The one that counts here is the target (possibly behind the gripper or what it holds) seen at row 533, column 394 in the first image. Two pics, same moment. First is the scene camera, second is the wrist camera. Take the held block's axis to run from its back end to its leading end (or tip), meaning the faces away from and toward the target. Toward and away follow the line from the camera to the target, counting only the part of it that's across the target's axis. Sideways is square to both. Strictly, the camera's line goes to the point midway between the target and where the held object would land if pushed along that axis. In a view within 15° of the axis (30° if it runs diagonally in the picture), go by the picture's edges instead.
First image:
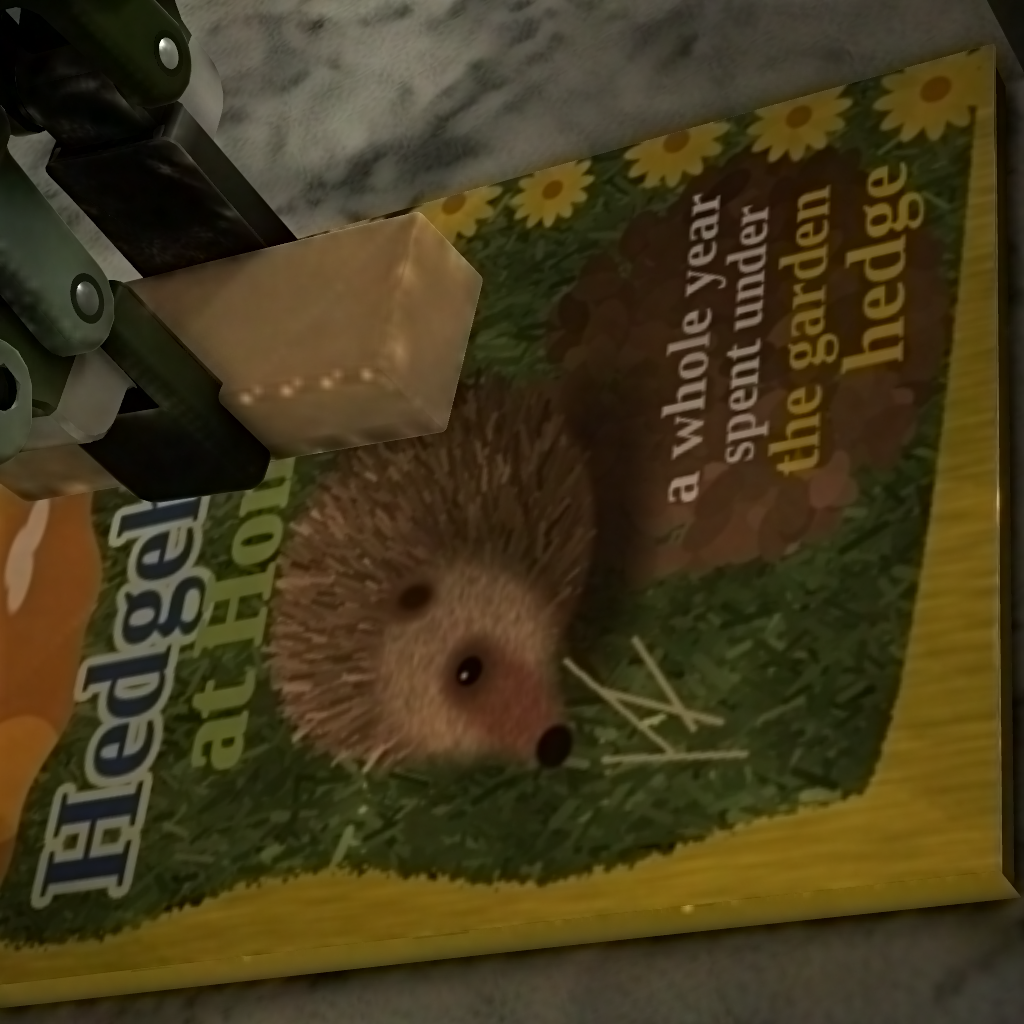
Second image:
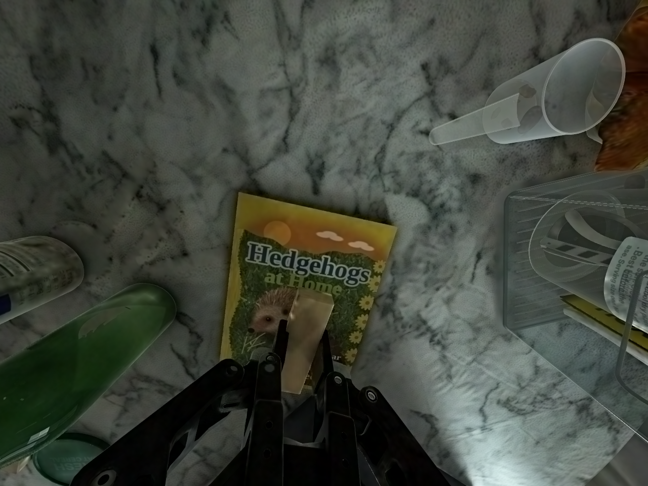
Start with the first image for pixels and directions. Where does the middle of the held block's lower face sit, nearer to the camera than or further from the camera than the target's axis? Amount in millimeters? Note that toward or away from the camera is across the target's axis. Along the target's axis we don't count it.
3.2 mm further

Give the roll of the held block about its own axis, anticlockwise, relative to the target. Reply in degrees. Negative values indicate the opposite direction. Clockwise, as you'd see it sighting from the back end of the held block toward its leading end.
-7

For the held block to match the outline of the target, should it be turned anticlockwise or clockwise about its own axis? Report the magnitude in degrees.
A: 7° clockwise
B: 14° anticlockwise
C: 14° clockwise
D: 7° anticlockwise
D

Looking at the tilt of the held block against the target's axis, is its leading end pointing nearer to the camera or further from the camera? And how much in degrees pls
4° nearer

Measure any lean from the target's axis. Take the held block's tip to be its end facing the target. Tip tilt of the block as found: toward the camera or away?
As found, the tip is tilted 4° toward the camera.
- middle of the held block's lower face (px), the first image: (246, 397)
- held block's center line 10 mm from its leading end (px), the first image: (201, 356)
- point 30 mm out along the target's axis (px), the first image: (284, 425)
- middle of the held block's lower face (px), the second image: (299, 333)
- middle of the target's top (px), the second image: (299, 309)
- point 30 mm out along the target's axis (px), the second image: (297, 331)
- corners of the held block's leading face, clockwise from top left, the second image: (299, 284), (331, 294), (300, 377), (269, 371)
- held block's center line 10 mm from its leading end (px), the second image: (299, 343)
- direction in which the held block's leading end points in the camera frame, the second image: [-0.09, -0.23, 0.97]
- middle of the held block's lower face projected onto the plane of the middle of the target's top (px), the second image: (301, 306)
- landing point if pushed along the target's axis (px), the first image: (379, 527)

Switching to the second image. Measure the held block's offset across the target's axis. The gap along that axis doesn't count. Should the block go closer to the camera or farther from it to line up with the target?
Farther

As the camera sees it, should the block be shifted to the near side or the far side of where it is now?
the far side
